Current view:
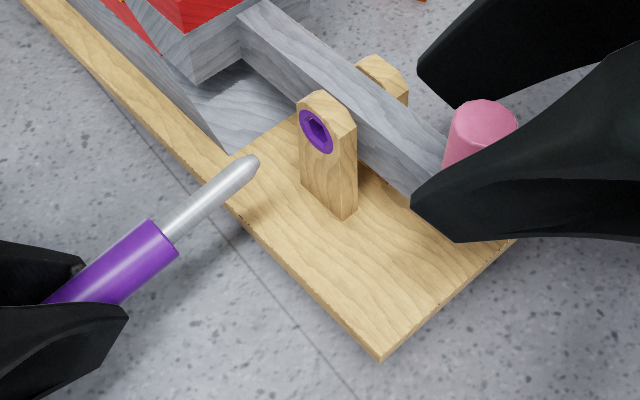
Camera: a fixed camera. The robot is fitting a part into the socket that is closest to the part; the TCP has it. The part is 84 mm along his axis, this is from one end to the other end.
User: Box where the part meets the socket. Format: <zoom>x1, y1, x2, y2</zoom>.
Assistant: <zoom>140, 40, 380, 280</zoom>
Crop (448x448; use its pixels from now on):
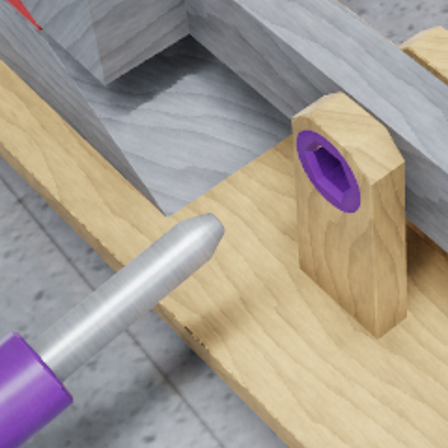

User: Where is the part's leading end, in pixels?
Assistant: [217, 221]

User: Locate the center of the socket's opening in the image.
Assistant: [329, 171]

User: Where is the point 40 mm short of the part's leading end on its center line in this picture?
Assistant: [25, 380]

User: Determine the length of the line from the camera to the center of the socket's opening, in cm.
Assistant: 23.0 cm

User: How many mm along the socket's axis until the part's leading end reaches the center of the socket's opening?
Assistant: 24.1 mm

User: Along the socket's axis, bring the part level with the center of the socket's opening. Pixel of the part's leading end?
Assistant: [327, 145]

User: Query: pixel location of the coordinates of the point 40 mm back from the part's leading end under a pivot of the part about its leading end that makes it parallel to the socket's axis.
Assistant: [14, 361]

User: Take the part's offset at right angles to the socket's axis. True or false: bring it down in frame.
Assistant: True

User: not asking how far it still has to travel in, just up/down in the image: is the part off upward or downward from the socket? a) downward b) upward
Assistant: b

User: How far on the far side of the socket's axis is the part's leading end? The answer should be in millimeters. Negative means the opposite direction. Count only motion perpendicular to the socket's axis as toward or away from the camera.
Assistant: -5.3

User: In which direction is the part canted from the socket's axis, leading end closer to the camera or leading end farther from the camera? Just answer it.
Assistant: Closer

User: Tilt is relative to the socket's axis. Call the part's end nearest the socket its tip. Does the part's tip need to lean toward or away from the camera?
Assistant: It needs to lean away from the camera.

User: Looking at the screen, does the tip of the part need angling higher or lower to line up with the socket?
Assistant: Lower

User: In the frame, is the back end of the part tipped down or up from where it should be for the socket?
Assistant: down
